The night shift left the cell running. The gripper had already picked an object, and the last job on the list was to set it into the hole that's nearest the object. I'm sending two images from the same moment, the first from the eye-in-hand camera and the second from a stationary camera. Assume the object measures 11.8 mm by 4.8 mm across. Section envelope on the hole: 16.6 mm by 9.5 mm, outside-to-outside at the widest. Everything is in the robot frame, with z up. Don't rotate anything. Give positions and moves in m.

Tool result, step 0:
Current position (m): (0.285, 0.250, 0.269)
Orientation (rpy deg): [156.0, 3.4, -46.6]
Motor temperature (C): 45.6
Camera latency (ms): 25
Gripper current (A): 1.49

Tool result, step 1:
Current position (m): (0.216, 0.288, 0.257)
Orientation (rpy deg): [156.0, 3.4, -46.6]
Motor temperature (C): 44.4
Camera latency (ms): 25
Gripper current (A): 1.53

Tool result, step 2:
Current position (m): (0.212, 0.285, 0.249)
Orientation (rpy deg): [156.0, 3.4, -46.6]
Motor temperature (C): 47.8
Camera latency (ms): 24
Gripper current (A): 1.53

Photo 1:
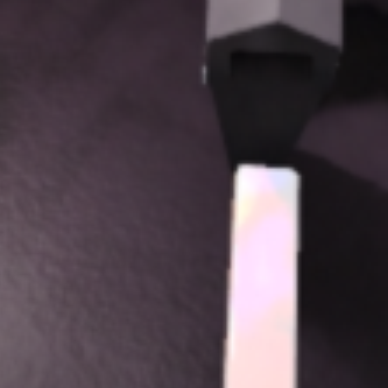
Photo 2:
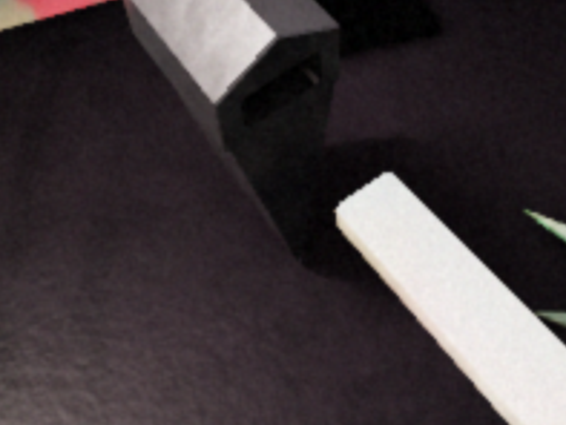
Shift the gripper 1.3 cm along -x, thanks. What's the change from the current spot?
(-0.013, 0.000, 0.000)
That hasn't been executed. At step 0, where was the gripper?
(0.285, 0.250, 0.269)
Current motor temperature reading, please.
47.8 C
